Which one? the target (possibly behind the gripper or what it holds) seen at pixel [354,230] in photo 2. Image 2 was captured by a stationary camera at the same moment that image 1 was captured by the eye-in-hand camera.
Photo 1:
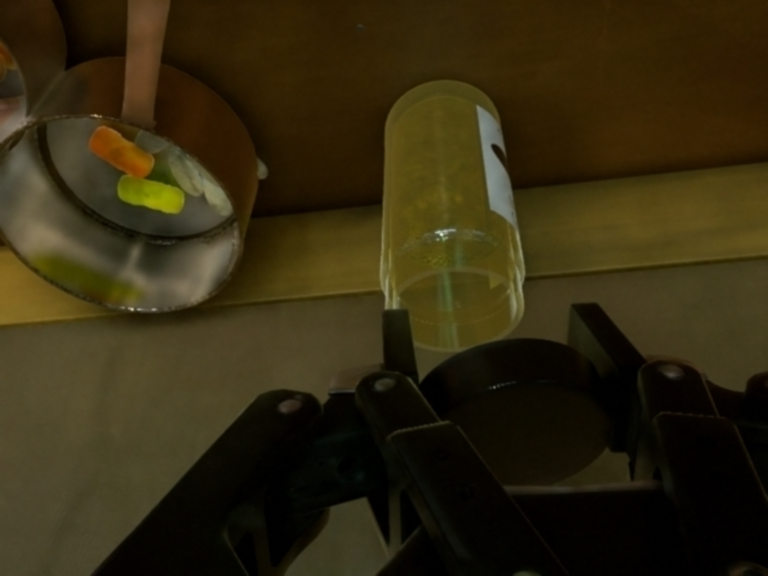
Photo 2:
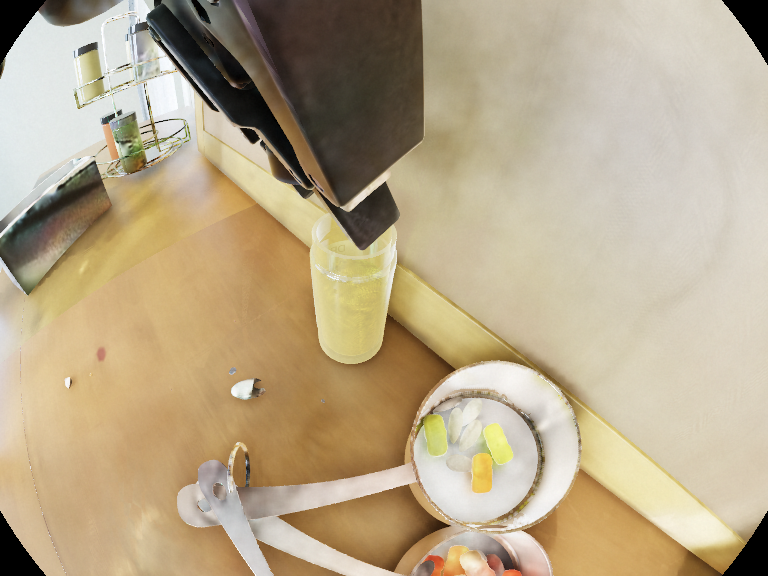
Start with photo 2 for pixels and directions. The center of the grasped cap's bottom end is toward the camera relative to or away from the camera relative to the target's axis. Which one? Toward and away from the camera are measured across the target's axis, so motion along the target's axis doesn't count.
Away

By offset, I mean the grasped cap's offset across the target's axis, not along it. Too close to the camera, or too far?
Too far.

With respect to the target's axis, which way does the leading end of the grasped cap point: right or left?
Right

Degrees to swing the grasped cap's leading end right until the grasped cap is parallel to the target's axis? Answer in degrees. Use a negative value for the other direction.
-8
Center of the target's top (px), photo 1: (454, 312)
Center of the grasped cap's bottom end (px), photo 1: (504, 401)
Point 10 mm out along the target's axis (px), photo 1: (456, 341)
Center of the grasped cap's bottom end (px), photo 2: (326, 159)
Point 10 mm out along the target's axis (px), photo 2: (355, 212)
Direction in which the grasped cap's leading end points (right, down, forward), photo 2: [0.04, 0.68, 0.74]
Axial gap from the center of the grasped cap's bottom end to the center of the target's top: 33.4 mm
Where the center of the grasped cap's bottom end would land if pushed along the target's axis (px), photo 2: (326, 226)
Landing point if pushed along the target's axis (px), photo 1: (491, 292)
